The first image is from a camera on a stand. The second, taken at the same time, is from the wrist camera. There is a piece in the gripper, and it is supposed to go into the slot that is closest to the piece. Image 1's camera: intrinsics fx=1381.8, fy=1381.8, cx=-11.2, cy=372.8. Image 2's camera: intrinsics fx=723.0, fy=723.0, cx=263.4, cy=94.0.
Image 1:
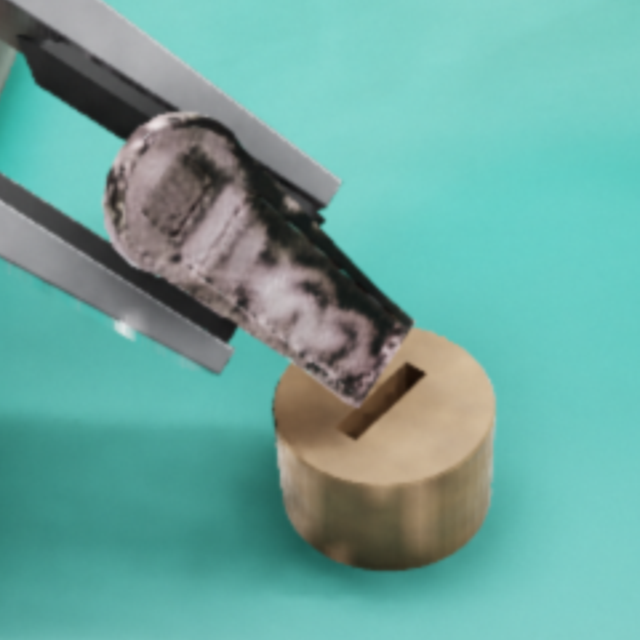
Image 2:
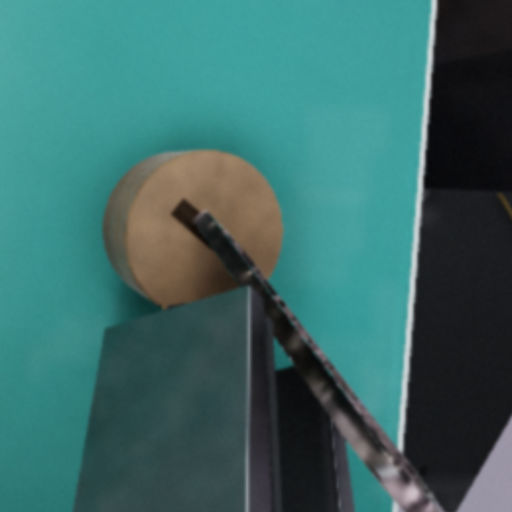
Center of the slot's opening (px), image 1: [381, 400]
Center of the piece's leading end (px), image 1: [381, 362]
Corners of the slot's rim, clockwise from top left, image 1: [334, 428], [405, 361], [427, 373], [355, 441]
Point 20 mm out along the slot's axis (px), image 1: [377, 302]
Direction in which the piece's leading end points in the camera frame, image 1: [0.70, 0.43, 0.57]
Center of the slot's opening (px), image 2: [208, 233]
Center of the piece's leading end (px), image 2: [220, 236]
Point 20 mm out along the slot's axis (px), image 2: [249, 244]
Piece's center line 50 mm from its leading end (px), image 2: [396, 475]
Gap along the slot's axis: 7.6 mm
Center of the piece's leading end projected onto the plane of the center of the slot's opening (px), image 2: [205, 232]
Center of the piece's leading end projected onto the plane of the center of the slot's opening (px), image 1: [382, 397]
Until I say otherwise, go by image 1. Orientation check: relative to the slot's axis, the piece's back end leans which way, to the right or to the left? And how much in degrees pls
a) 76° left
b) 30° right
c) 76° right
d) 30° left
d
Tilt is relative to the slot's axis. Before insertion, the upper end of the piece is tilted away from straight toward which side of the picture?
Left
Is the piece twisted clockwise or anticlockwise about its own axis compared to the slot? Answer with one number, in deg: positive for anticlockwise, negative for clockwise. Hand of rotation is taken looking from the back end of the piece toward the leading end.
-3
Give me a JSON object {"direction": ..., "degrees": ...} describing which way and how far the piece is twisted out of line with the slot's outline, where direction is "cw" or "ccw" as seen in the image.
{"direction": "cw", "degrees": 3}
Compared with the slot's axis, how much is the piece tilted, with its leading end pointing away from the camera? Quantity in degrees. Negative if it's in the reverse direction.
10
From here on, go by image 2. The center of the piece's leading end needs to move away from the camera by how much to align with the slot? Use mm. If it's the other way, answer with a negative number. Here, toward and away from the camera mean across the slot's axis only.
0.5
